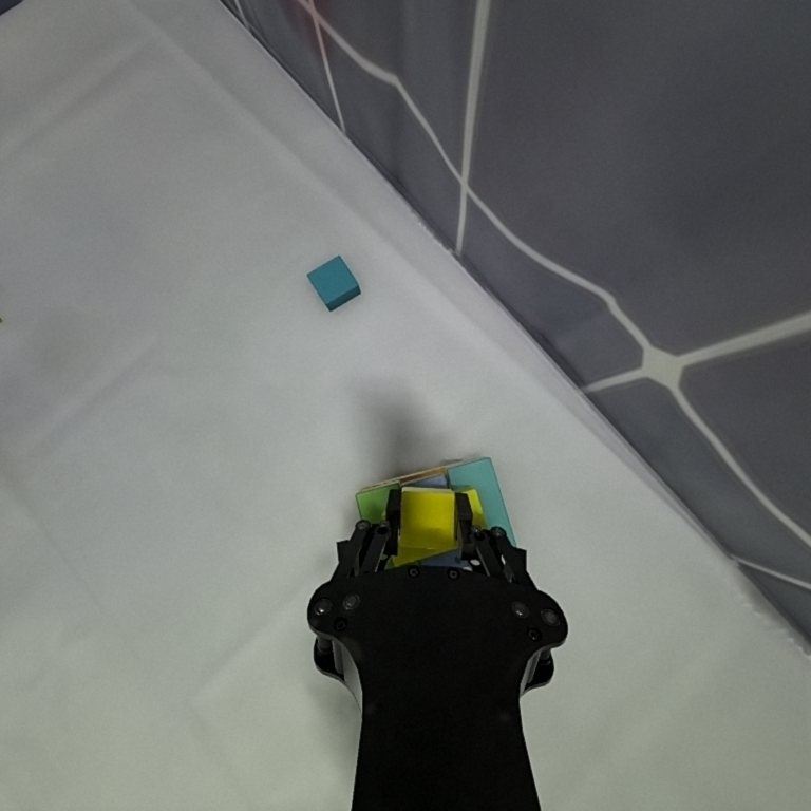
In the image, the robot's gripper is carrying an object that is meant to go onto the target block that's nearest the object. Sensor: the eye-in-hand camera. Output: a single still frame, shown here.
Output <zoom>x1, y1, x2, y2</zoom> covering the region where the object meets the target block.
<zoom>330, 390, 540, 600</zoom>
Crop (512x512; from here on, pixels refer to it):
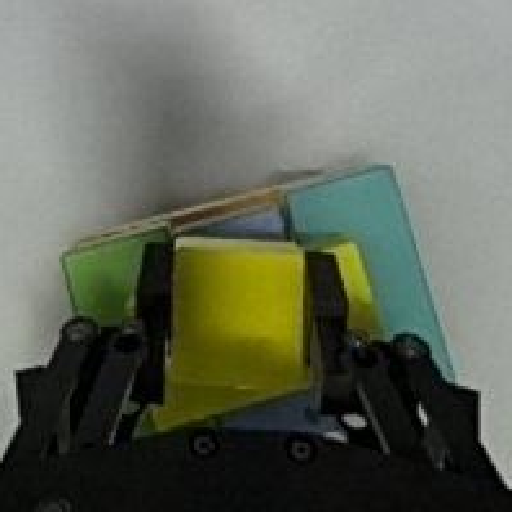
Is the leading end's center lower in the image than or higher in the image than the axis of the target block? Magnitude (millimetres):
higher, 8 mm
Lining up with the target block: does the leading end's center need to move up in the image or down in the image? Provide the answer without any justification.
down
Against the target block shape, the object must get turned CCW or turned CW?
CCW
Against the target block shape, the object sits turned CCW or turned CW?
CW
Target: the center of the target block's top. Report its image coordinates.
(257, 335)
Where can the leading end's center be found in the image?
(234, 302)
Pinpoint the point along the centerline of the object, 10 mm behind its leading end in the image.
(236, 313)
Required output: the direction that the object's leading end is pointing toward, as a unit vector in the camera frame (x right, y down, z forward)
[0.02, 0.09, 1.00]
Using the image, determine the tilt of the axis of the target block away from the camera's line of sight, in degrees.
15°
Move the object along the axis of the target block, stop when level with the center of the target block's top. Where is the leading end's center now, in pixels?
(233, 300)
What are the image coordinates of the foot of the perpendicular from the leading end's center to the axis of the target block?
(258, 337)
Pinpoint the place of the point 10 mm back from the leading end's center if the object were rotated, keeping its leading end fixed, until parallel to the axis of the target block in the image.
(236, 311)
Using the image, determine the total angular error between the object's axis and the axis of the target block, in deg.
2°
